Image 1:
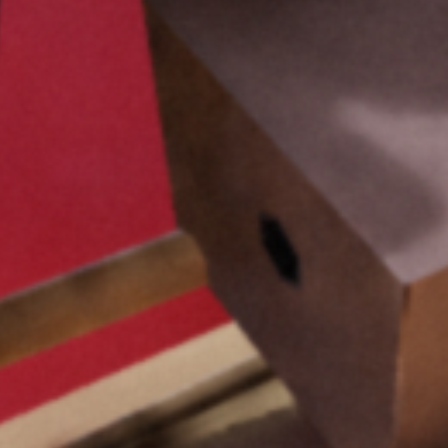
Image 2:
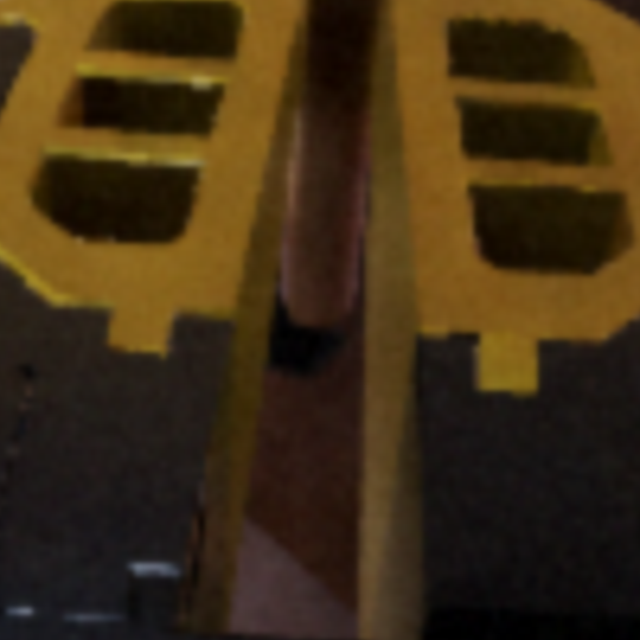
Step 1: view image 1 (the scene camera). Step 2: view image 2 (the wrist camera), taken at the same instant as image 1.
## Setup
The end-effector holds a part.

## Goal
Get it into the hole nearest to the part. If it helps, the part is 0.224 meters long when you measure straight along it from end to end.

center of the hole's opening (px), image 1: (280, 250)
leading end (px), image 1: (193, 256)
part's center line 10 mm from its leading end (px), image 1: (116, 286)
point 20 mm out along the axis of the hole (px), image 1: (131, 311)
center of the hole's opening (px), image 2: (293, 332)
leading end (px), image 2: (317, 298)
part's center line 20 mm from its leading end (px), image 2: (329, 165)
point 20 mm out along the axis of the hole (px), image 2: (307, 207)
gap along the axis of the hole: 1.0 cm
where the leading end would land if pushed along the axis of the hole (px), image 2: (309, 359)
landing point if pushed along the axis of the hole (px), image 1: (266, 227)

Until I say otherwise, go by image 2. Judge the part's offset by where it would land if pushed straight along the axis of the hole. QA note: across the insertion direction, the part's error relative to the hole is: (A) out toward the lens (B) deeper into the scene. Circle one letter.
A

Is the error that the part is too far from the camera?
No
